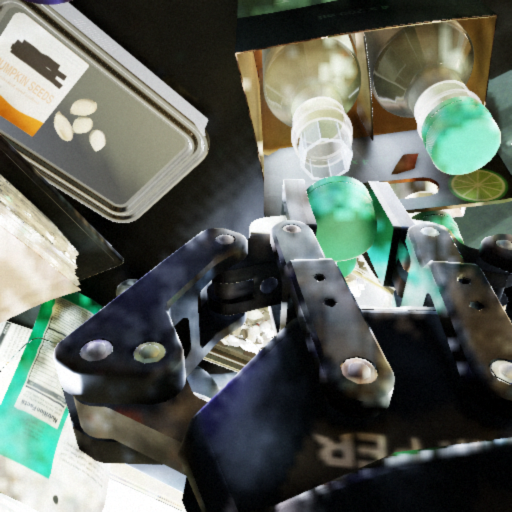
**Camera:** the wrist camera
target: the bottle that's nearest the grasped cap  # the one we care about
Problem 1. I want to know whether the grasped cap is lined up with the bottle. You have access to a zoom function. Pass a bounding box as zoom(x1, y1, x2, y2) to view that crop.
zoom(230, 90, 380, 240)
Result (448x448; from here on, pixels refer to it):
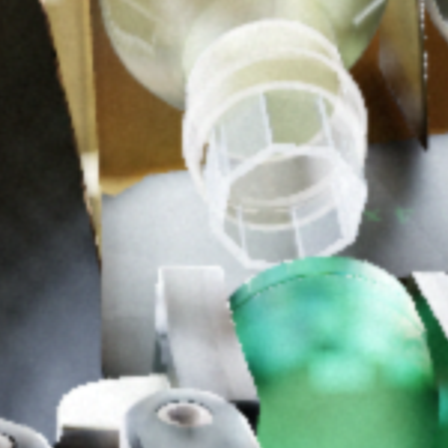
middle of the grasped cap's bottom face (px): [312, 339]
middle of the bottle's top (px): [288, 210]
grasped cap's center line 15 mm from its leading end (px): [328, 424]
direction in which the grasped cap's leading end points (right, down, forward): [0.00, -0.72, 0.69]
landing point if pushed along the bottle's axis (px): [290, 225]

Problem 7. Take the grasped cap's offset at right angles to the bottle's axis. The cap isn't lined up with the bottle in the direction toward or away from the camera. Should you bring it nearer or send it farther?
Nearer

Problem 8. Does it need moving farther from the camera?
No.
